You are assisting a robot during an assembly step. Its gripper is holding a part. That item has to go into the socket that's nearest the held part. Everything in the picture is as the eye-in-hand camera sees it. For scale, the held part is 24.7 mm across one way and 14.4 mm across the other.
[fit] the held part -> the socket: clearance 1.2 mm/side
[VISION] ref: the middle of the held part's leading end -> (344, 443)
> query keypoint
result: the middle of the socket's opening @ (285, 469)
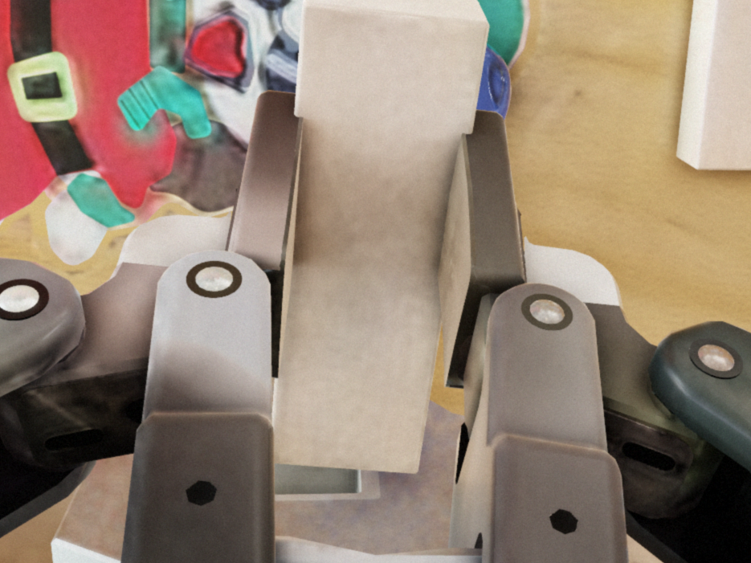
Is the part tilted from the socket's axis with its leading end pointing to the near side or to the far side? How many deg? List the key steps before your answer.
If it were straight, the part would be seen about 62° from end-on
It's seen about 52° from end-on
Its rear end leans 62 - 52 = 10° to the near side, so its leading end points to the far side
So: 10° to the far side
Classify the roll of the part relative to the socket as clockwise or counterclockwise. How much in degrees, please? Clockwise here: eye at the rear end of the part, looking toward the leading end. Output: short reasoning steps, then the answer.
Across its leading end, its midline runs from (271, 437) to (415, 448)
Matched to the socket, that would run from (271, 438) to (415, 447)
So it's rolled about 1° clockwise
So: 1° clockwise
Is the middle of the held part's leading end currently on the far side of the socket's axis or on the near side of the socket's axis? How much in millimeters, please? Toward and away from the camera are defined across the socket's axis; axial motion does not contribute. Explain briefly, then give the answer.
Leading end at (344, 443), socket at (285, 469)
Gap along the axis ≈ 9.5 mm
Pushed straight in, it lands at (344, 491)
Its miss has a component of 23.7 px to the near side
Scale that way ≈ 2.91 px/mm
Offset = 23.7 / 2.91 = 8.1 mm
So: 8.1 mm to the near side
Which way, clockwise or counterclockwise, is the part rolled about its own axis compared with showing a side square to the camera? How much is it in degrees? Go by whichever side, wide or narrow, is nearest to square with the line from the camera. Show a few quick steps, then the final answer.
Across its leading end, its midline runs from (271, 437) to (415, 448)
Square to the camera, that would run from (272, 435) to (415, 451)
So it's rolled about 3° counterclockwise
So: 3° counterclockwise
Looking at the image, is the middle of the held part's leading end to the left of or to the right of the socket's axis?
Right
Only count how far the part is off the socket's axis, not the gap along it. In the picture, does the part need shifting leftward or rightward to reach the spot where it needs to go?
It needs shifting leftward.
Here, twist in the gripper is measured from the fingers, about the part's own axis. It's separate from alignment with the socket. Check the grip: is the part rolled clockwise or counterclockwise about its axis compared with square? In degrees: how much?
0°
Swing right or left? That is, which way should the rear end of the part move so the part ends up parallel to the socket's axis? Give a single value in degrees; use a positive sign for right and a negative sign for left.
-5
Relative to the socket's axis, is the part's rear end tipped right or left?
Right
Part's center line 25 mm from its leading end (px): (358, 317)
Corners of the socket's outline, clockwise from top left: (214, 447), (359, 445), (361, 493), (203, 495)
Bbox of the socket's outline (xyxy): [203, 445, 361, 495]
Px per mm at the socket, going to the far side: 2.8
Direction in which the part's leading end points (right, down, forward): [-0.12, 0.88, 0.45]
